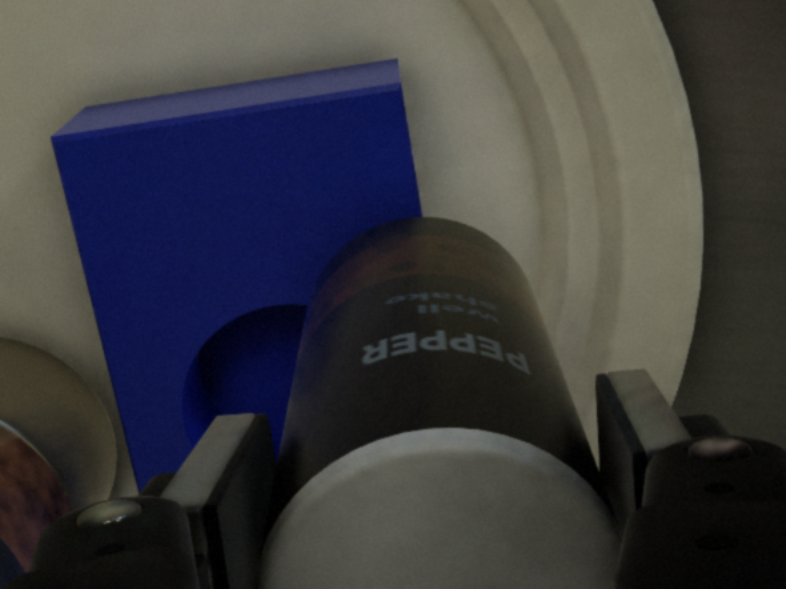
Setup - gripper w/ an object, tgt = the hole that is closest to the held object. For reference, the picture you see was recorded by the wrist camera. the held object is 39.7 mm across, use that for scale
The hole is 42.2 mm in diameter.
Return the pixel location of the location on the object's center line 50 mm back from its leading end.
(432, 458)

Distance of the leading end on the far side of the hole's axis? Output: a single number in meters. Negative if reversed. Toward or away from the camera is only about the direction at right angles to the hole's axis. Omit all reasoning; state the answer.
-0.0259

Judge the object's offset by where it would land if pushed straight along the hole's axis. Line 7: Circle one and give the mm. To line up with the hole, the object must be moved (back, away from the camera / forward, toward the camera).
Back, away from the camera, 25.9 mm

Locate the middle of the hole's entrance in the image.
(292, 407)

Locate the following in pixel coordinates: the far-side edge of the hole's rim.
(290, 505)

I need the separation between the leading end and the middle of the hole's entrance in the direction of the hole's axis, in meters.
0.0223 m

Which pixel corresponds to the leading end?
(422, 327)

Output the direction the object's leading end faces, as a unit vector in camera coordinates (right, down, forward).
[-0.07, -0.25, 0.97]

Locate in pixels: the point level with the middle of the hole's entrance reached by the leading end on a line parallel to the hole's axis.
(417, 283)

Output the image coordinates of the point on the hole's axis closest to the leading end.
(284, 462)

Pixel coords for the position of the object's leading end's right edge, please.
(537, 331)

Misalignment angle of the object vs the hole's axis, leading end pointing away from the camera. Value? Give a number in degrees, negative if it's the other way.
2

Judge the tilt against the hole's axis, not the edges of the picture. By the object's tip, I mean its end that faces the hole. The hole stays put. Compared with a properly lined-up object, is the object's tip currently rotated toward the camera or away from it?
The tip is rotated 2° away from the camera.

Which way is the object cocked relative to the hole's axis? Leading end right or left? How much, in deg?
right, 1 degree

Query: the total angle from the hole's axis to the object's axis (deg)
2 degrees
